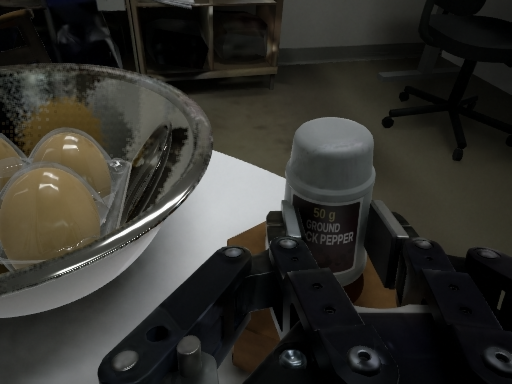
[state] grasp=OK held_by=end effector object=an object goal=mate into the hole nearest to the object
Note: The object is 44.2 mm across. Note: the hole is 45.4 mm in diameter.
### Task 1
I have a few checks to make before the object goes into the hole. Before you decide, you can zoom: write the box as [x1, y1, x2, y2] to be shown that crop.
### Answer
[210, 84, 510, 384]
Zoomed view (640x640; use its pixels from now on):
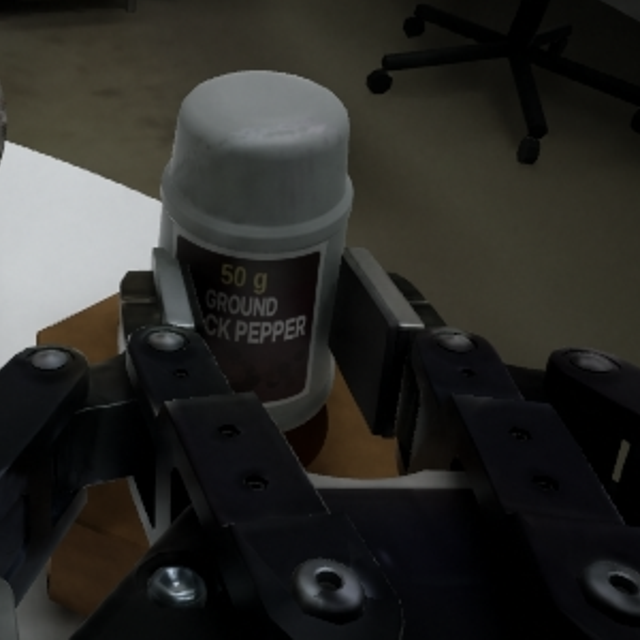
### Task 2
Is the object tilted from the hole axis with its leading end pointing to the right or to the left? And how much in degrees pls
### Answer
Right, 6°
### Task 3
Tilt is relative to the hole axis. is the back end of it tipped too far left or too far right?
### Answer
left
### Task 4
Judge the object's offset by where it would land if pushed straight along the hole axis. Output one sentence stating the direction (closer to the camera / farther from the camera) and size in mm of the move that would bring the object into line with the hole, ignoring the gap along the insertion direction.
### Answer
Move it 7 mm closer to the camera.
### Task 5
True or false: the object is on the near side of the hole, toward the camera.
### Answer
False
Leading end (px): x=236, y=364
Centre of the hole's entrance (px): x=230, y=400
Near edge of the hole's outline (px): x=209, y=479
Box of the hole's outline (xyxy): [133, 329, 327, 485]
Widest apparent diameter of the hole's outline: 199 px
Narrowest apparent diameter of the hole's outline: 150 px
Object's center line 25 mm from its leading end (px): x=245, y=284
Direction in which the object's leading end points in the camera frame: [0.03, 0.81, 0.59]
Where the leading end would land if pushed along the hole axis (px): x=233, y=378
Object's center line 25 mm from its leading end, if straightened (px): x=257, y=288
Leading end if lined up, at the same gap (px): x=233, y=387
